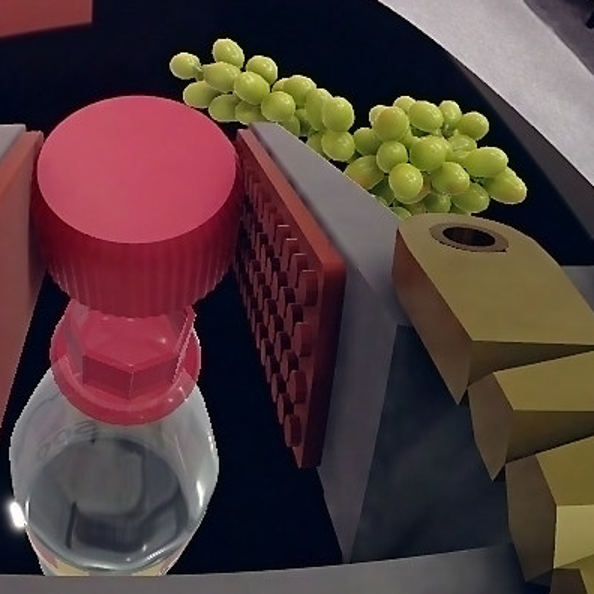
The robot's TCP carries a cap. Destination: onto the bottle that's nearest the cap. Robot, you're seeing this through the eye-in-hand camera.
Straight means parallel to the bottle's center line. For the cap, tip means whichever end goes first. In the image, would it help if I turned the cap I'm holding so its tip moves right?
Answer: No
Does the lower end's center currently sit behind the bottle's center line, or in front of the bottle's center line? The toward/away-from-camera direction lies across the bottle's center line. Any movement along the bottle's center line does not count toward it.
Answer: In front
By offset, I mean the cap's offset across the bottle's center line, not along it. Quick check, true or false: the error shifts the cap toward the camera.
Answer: True
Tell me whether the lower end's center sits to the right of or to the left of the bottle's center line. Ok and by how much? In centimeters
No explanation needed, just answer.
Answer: Left, 0.03 cm
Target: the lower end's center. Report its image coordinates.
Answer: (138, 232)
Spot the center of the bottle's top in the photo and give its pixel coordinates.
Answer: (130, 313)
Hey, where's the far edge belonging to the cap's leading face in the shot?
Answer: (146, 159)
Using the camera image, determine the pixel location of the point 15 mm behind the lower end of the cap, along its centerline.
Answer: (136, 167)
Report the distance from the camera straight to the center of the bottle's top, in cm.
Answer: 13.3 cm
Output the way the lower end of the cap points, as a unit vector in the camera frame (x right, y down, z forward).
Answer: [-0.03, 0.54, 0.84]
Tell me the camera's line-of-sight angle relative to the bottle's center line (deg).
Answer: 31°
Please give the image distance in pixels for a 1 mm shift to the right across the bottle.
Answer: 5.3
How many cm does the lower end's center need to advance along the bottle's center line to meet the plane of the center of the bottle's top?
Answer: 2.90 cm
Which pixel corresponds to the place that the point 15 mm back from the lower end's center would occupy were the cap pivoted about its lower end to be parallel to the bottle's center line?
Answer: (145, 166)
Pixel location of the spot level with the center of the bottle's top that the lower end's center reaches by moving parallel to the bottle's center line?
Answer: (127, 326)
